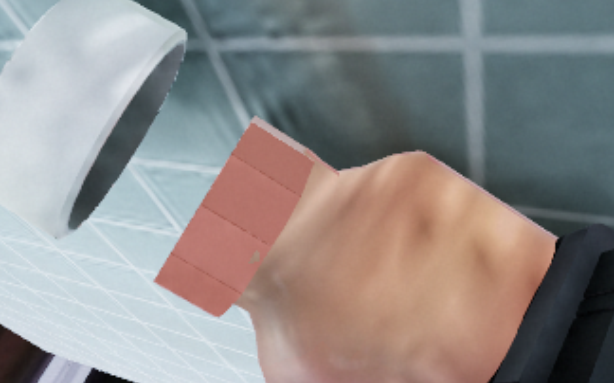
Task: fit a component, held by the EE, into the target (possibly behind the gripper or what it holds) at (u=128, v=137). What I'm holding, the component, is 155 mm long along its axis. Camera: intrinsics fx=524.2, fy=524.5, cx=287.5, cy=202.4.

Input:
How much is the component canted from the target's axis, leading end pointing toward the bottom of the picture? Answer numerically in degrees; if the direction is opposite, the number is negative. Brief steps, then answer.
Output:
Leading end at (203, 197)
50 mm back along its center line: (419, 326)
If it were straight, that would be at (418, 322)
The difference has a component of 2.3 px toward the bottom of the picture
At about 4.97 px/mm, that's 2.3 / 4.97 = 0.5 mm
Its back end leans asin(0.5 / 50) = 1° that way, so its leading end points toward the top of the picture
=> -1

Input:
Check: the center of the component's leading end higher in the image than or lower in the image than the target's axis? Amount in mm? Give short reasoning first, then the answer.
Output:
Leading end at (203, 197), target at (128, 137)
Gap along the axis ≈ 16.6 mm
Pushed straight in, it lands at (122, 151)
Its miss has a component of 15.0 px toward the bottom of the picture
Scale that way ≈ 5.62 px/mm
Offset = 15.0 / 5.62 = 2.7 mm
=> Lower, 2.7 mm

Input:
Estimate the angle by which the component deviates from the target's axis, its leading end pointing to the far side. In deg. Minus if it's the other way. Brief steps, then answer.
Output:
Leading end at (203, 197)
50 mm back along its center line: (419, 326)
If it were straight, that would be at (418, 322)
The difference has a component of 2.7 px to the near side
At about 2.48 px/mm, that's 2.7 / 2.48 = 1.1 mm
Its back end leans asin(1.1 / 50) = 1° that way, so its leading end points to the far side
=> 1

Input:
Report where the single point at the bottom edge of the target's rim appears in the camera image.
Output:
(72, 230)

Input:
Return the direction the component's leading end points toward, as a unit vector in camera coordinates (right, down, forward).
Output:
[-0.84, -0.51, -0.15]
